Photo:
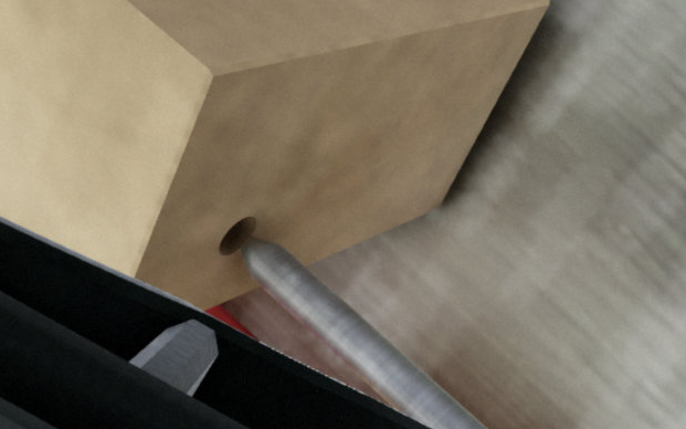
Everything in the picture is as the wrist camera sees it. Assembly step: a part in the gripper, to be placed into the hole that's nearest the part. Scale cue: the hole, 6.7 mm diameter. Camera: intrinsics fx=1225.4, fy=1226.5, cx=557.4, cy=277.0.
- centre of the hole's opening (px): (237, 236)
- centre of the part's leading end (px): (247, 244)
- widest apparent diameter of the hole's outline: 50 px
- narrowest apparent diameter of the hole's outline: 21 px
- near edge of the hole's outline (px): (229, 229)
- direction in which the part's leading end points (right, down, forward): [-0.74, -0.61, 0.28]
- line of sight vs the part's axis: 62 degrees
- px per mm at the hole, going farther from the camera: 3.1
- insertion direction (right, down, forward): [-0.76, -0.62, 0.21]
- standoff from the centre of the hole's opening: 0.4 mm
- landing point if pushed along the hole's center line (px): (245, 242)
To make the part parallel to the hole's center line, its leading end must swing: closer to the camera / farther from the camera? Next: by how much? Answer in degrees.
4 degrees closer
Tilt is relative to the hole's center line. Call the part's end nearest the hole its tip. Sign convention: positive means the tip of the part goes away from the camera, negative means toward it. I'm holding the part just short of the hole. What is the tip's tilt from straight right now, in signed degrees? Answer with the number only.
4
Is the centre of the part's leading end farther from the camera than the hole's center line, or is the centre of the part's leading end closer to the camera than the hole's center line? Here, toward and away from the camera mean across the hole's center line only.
farther
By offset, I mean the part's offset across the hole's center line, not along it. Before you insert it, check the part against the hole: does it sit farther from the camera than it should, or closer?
Farther
